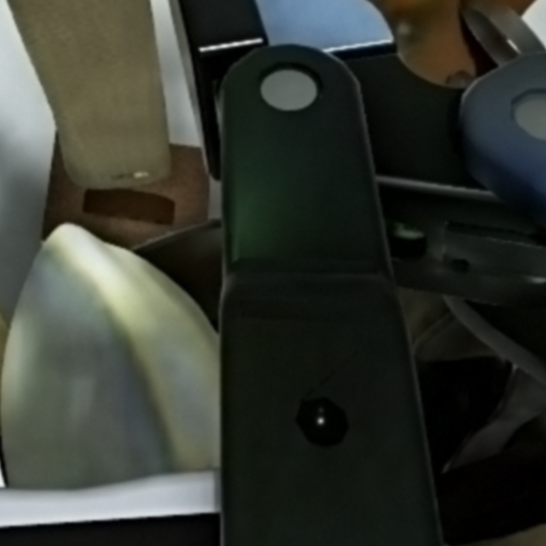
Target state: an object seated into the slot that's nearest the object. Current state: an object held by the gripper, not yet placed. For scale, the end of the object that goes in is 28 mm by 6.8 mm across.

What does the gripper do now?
Tilt the object's upper end 4.9° right and 4.8° toward the top of the picture, pivoting on its lower end. Turn it 14.1° clockwise, as seen from its upper end. Shift the object 3 mm right and 5 mm toward the top of the picture. Then push it straight in.
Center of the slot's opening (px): (128, 204)
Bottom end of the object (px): (125, 177)
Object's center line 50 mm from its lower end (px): (112, 140)
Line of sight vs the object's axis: 10.9°

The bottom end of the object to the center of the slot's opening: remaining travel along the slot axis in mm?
Hard to tell when looking along the axis: about 37 to 72 mm. A side view would settle it.
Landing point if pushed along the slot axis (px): (122, 219)
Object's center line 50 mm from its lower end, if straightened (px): (129, 123)
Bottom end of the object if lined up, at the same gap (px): (132, 159)
